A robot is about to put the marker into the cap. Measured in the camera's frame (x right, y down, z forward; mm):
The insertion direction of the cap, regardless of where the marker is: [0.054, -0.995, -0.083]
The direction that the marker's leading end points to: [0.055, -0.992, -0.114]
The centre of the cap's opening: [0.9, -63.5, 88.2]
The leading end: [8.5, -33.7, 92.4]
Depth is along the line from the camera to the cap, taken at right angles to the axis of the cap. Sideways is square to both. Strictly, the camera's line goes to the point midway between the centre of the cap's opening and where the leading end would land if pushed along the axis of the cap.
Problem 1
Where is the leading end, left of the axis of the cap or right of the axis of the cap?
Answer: Right

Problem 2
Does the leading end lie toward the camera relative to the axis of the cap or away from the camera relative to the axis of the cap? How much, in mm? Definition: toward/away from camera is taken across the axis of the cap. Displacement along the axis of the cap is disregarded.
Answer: 1.9 mm away

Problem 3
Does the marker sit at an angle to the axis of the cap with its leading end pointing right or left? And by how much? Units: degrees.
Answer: 0°

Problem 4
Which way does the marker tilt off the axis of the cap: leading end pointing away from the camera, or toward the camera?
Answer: Toward
